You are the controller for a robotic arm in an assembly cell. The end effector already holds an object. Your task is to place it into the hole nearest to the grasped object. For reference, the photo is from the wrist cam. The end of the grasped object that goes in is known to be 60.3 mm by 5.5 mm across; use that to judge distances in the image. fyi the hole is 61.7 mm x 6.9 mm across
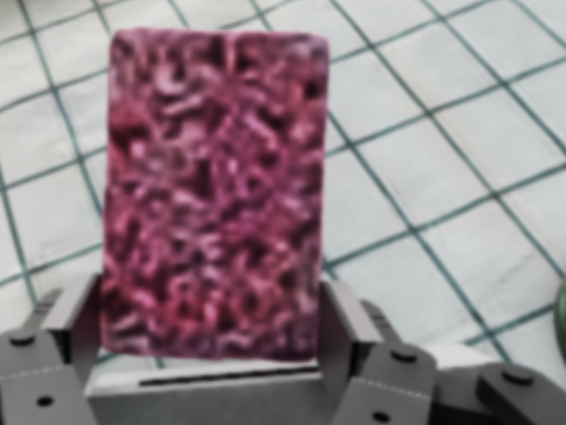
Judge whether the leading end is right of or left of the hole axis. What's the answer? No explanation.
left

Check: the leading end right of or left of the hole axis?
left

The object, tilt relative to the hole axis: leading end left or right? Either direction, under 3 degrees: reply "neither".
left

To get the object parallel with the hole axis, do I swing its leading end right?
yes

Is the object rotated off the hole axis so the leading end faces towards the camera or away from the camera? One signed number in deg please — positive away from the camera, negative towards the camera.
-1

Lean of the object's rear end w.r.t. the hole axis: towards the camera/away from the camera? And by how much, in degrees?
away, 1 degree

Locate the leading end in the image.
(208, 359)

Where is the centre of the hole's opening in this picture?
(246, 374)

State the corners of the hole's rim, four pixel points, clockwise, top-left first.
(139, 380), (355, 362), (362, 368), (136, 387)

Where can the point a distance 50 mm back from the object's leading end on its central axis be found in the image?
(213, 178)

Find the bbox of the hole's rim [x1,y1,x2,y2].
[136, 362, 362, 387]

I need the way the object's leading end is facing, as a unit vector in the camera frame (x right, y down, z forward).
[-0.03, 1.00, 0.00]

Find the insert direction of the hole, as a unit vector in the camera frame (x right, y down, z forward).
[0.10, 0.99, 0.02]

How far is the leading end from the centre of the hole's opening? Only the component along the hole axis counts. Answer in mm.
5.7 mm

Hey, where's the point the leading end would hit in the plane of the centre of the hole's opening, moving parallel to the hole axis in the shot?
(210, 379)
